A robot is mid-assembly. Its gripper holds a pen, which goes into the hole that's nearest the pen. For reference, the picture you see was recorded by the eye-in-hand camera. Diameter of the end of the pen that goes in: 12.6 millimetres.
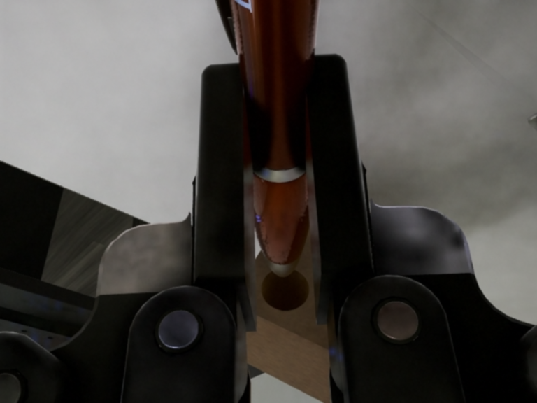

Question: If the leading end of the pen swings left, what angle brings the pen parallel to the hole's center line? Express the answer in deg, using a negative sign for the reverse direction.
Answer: 1
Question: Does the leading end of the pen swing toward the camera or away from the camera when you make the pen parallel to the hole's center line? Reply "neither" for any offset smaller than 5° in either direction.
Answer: toward
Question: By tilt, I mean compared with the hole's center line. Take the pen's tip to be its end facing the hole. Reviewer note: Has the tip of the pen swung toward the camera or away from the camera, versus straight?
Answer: The tip has swung 7° away from the camera.
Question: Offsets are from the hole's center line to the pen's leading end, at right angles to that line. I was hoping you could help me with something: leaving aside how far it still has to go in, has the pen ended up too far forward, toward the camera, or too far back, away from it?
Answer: forward
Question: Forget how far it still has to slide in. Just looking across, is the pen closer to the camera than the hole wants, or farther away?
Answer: closer
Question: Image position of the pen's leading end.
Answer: (282, 270)
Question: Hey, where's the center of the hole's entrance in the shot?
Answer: (285, 288)
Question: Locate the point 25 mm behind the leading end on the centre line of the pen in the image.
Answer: (281, 226)
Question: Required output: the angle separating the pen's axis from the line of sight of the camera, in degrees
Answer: 23°
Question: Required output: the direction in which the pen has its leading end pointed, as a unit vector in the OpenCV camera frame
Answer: [0.04, 0.51, 0.86]
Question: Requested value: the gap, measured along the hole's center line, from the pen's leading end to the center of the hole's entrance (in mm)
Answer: 17.2 mm
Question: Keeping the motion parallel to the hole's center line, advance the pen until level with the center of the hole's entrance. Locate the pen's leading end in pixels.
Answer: (282, 300)
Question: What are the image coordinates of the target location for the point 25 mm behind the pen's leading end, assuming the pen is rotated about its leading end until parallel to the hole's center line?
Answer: (283, 216)
